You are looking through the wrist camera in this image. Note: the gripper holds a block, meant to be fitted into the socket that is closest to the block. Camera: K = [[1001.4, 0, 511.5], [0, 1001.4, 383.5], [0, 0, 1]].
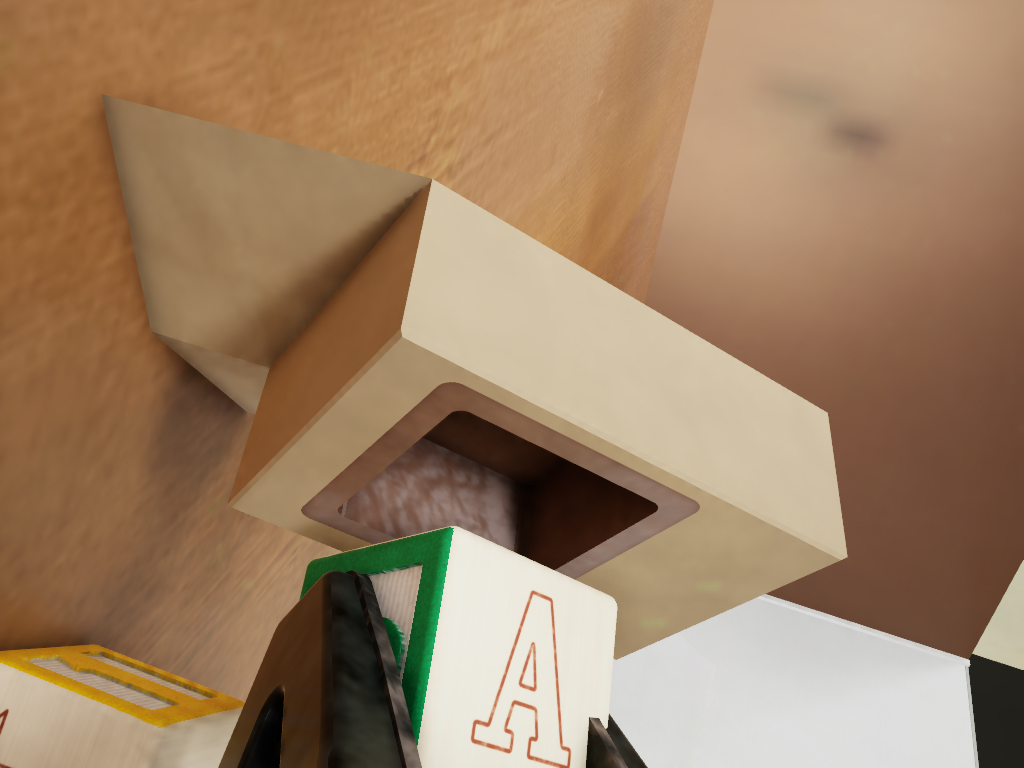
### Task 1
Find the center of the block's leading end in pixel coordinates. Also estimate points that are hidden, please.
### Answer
[462, 576]
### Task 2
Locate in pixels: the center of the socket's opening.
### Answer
[493, 509]
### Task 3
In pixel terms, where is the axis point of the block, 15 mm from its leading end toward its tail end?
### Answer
[444, 692]
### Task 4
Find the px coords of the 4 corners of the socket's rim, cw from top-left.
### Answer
[333, 512], [458, 406], [664, 507], [520, 589]
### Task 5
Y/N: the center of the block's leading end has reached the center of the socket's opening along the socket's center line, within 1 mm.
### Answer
No
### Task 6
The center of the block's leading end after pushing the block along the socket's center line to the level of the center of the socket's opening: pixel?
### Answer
[468, 528]
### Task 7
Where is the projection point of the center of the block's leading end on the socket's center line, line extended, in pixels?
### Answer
[487, 558]
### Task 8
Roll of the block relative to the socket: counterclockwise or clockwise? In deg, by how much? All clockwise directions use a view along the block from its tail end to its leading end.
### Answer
11° clockwise
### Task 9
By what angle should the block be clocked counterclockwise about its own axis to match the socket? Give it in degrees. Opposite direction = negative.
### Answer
+11
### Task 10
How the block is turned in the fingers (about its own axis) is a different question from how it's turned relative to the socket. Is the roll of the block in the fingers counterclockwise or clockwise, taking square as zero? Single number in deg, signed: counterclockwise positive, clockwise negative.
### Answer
-9
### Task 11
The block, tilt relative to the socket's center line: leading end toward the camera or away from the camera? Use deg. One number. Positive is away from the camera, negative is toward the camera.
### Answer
-11
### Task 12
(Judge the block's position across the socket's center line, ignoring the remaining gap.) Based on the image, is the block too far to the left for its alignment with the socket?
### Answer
Yes
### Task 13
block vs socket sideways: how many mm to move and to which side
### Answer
3 mm, right
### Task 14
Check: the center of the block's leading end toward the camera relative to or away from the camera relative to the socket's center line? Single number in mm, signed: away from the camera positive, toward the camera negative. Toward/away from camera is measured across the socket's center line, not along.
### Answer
+6
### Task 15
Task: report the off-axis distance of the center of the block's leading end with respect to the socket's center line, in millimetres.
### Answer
6
